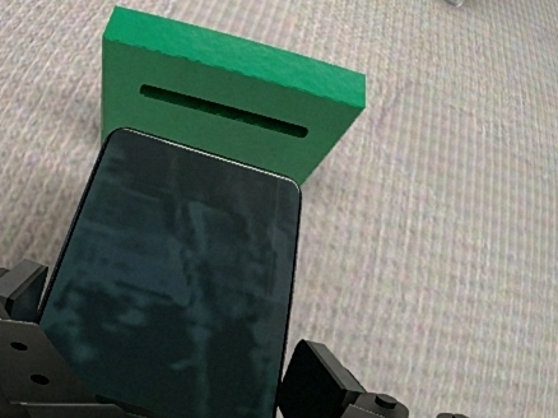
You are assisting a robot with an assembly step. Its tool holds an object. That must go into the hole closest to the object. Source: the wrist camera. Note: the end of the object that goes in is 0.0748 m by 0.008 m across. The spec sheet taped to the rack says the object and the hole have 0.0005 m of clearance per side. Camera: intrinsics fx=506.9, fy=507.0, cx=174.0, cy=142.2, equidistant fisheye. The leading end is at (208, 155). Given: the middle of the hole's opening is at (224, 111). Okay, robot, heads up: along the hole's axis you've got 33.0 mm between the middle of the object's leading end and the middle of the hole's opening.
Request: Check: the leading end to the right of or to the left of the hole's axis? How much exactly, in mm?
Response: left, 2.7 mm

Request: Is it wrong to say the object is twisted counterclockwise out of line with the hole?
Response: Yes

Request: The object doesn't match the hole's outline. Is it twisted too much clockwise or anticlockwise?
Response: clockwise

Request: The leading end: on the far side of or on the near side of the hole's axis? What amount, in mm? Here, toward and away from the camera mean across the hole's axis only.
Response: near side, 18.1 mm

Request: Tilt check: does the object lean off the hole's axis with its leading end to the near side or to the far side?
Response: far side

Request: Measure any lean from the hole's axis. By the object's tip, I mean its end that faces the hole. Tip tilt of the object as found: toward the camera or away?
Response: As found, the tip is tilted 9° away from the camera.
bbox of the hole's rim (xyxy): [139, 83, 310, 138]
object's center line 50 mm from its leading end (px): (179, 277)
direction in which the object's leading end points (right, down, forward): [0.22, -0.75, 0.63]
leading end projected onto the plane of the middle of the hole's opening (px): (223, 84)
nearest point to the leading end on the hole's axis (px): (210, 178)
